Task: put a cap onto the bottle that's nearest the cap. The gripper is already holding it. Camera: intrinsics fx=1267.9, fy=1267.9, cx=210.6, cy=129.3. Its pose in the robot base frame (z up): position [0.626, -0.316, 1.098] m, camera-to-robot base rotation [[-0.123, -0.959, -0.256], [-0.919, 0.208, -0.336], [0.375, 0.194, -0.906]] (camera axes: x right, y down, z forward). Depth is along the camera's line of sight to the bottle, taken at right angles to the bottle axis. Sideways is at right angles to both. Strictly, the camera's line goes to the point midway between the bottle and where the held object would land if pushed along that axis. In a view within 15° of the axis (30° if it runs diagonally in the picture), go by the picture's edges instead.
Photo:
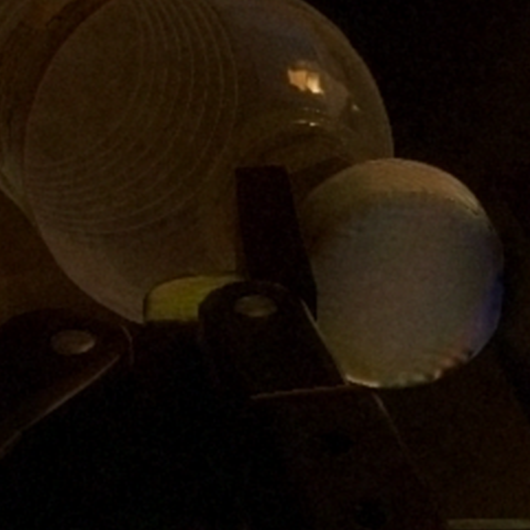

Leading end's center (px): (385, 258)
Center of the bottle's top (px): (328, 224)
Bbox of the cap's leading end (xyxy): [278, 158, 493, 353]
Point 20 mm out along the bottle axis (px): (398, 263)
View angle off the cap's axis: 27°
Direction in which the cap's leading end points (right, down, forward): [-0.04, -0.34, 0.94]
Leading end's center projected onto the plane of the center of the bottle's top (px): (327, 225)
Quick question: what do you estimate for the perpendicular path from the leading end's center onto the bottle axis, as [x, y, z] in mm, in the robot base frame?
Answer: [0.1, -0.2, 0.0]
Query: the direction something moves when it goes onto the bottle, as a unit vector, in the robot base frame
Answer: [0.00, 0.00, -1.00]
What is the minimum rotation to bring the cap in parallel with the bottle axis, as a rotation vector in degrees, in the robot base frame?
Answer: [20, 5, 0]
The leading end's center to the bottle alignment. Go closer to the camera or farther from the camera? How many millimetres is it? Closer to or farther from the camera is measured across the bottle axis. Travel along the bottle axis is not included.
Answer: Farther, 0.1 mm
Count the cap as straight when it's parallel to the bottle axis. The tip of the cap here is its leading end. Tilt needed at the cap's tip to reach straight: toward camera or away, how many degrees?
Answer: Toward, 13°
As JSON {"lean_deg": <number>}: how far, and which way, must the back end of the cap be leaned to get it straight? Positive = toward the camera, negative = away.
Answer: {"lean_deg": -13}
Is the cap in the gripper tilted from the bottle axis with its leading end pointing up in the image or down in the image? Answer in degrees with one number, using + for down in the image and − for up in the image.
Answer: -17
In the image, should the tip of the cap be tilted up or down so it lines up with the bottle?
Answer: down
